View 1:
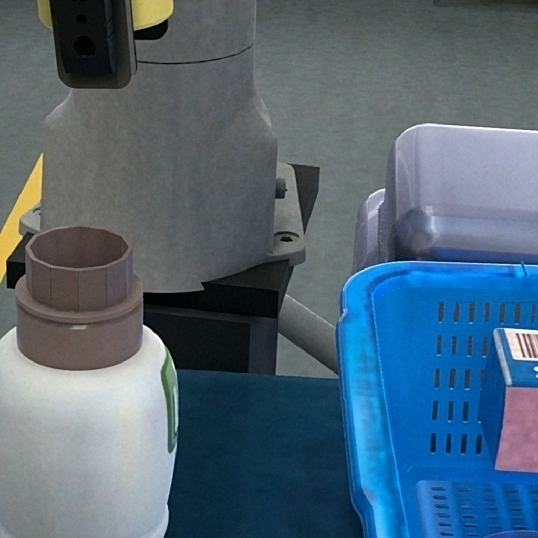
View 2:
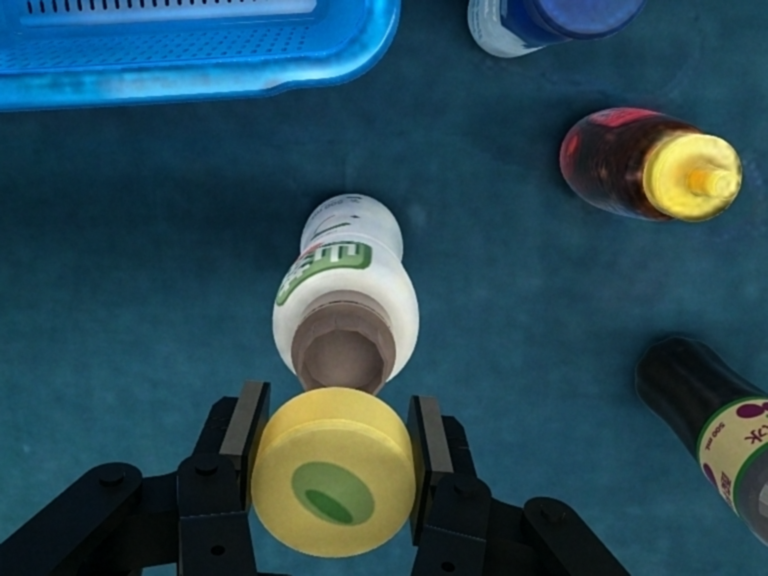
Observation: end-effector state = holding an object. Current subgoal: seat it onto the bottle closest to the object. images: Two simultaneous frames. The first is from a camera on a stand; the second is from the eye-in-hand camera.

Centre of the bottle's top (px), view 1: (79, 246)
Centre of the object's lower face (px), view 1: (106, 15)
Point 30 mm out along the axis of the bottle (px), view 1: (78, 160)
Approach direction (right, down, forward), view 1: [-0.05, 0.90, 0.44]
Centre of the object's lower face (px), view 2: (336, 451)
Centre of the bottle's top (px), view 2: (342, 368)
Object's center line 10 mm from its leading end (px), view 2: (334, 474)
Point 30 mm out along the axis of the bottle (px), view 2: (339, 403)
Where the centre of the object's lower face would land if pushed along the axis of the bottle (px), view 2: (344, 345)
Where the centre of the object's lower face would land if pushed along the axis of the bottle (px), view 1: (107, 249)

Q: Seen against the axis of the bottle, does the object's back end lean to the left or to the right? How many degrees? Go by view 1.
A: 4° left

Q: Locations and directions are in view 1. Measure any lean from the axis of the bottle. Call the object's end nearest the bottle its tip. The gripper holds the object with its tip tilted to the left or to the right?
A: The tip is tilted to the right.

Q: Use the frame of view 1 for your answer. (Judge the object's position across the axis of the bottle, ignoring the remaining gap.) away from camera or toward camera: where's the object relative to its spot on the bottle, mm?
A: toward camera, 2.3 mm
